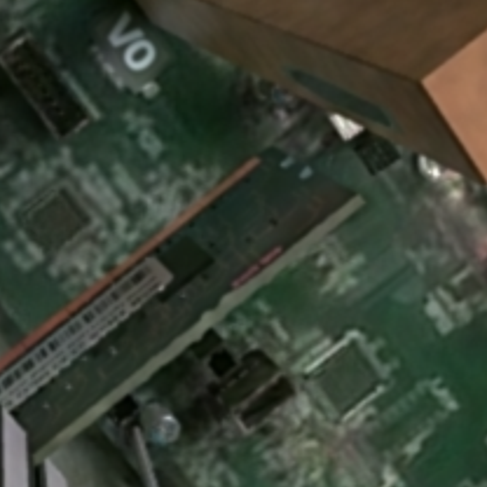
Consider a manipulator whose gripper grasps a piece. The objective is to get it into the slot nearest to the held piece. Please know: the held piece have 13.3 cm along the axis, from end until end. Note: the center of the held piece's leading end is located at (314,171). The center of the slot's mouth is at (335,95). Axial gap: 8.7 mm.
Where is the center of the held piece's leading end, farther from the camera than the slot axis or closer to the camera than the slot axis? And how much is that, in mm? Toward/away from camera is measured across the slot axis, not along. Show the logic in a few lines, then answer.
Leading end at (314,171), slot at (335,95)
Gap along the axis ≈ 8.7 mm
Pushed straight in, it lands at (363,132)
Its miss has a component of 2.9 px farther from the camera
Scale that way ≈ 1.52 px/mm
Offset = 2.9 / 1.52 = 1.9 mm
=> Farther, 1.9 mm
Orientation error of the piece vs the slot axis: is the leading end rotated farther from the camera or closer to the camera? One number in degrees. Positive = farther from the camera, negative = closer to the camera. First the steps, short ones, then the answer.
If it were straight, the piece would be seen about 81° from end-on
It's seen about 80° from end-on
Its back end leans 81 - 80 = 1° closer to the camera, so its leading end points farther from the camera
=> 1
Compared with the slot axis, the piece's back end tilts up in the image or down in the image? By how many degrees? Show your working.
Leading end at (314,171)
30 mm back along its center line: (147,305)
If it were straight, that would be at (145,302)
The difference has a component of 3.8 px down in the image
At about 7.24 px/mm, that's 3.8 / 7.24 = 0.5 mm
Its back end leans asin(0.5 / 30) = 1° that way, so its leading end points up in the image
=> Down, 1°
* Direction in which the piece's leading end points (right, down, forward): [0.78, -0.63, -0.01]
